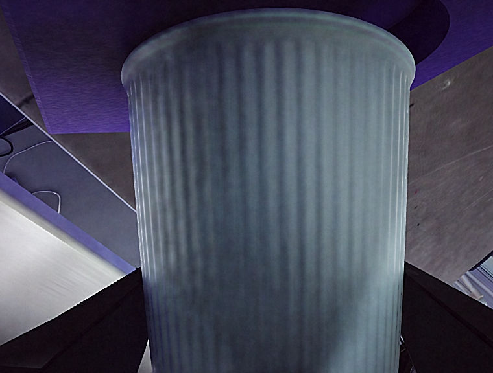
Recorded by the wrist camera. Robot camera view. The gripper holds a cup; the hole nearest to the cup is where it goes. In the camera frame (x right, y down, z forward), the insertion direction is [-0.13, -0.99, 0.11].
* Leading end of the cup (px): (267, 84)
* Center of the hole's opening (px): (298, 62)
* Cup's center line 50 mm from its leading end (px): (272, 255)
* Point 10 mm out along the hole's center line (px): (302, 93)
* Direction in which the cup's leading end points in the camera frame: [-0.03, -0.98, 0.17]
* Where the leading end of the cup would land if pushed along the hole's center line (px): (264, 59)
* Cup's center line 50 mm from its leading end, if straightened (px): (289, 253)
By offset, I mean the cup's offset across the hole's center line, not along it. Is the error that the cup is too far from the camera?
No
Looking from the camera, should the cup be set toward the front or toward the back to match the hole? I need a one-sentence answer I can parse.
It should be set toward the back.
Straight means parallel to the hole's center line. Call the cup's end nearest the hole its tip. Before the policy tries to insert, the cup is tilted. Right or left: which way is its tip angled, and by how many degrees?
Right, 5 degrees
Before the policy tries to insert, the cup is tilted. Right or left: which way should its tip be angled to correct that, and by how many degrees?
Left, 5 degrees
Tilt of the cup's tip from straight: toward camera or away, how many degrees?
Away, 4°
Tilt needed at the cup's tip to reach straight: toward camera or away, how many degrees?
Toward, 4°
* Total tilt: 7 degrees
